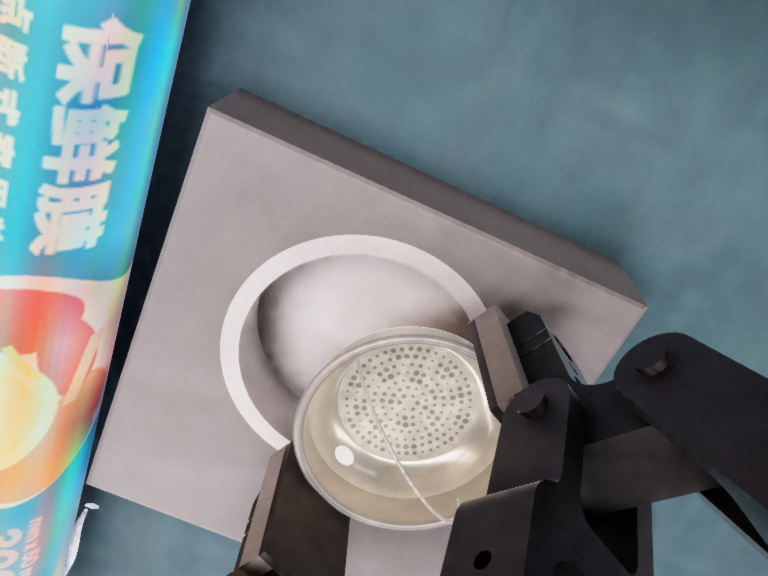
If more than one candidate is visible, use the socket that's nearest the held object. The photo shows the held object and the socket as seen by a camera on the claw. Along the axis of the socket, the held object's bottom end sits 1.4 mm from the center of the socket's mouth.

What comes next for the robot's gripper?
Swing the held object's back end 4° left, pivoting on its leading end. Move the held object 13 mm left and 7 mm towards the camera. Then guide it straight in.

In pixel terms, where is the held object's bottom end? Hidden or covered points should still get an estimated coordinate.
(408, 402)

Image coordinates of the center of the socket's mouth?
(358, 366)

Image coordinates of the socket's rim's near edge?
(370, 254)

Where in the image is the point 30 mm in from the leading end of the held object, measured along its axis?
(414, 486)

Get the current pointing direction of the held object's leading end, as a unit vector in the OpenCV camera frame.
[0.00, -0.40, 0.92]

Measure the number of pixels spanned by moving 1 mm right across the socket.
4.2

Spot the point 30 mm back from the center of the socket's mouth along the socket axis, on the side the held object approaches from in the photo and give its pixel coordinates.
(343, 446)

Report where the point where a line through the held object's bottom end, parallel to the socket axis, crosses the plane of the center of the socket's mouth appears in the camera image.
(409, 398)

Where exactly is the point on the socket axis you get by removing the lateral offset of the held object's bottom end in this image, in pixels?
(358, 369)
